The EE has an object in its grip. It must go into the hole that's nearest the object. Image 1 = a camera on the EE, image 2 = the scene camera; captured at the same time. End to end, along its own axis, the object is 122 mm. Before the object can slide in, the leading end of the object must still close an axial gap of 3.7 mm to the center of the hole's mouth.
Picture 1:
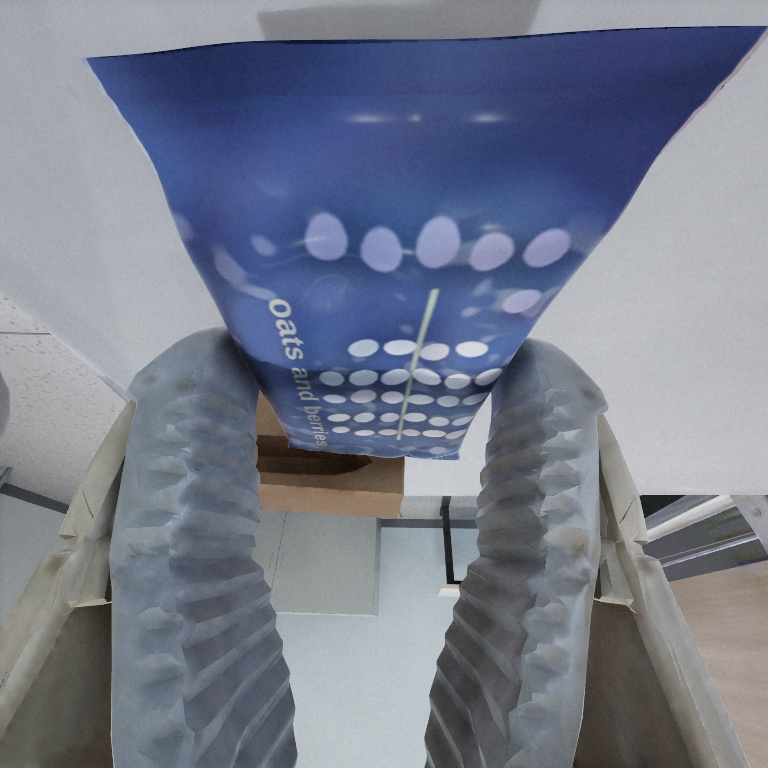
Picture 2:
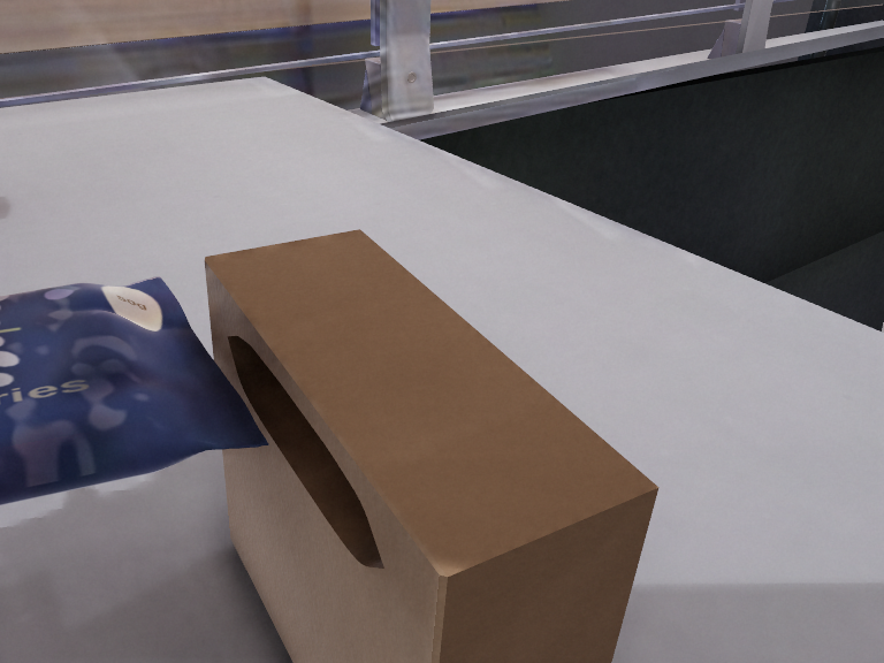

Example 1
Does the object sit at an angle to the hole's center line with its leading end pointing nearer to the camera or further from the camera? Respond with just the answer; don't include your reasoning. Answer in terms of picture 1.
Further
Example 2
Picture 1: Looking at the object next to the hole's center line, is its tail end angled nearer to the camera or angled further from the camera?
Nearer
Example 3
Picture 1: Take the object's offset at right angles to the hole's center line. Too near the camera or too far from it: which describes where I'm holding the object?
Too near the camera.
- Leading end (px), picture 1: (373, 454)
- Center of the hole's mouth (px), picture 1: (287, 454)
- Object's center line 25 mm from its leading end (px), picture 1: (375, 429)
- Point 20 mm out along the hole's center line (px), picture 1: (277, 431)
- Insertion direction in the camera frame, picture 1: [-0.05, 0.58, 0.81]
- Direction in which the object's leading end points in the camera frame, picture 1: [-0.04, 0.51, 0.86]
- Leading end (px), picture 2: (209, 348)
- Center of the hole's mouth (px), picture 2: (292, 435)
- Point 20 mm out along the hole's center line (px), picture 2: (174, 470)
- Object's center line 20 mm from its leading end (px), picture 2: (104, 365)
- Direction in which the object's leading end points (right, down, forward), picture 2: [0.84, -0.15, 0.52]
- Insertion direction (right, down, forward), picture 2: [0.85, -0.22, 0.47]
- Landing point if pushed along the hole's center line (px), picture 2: (227, 344)
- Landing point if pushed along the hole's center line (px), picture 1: (373, 458)
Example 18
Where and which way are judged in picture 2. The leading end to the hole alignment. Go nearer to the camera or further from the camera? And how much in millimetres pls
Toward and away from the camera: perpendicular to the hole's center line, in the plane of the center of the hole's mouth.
Nearer, 28.2 mm
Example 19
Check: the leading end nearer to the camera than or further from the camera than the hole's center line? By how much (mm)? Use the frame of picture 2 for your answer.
Further, 28.2 mm
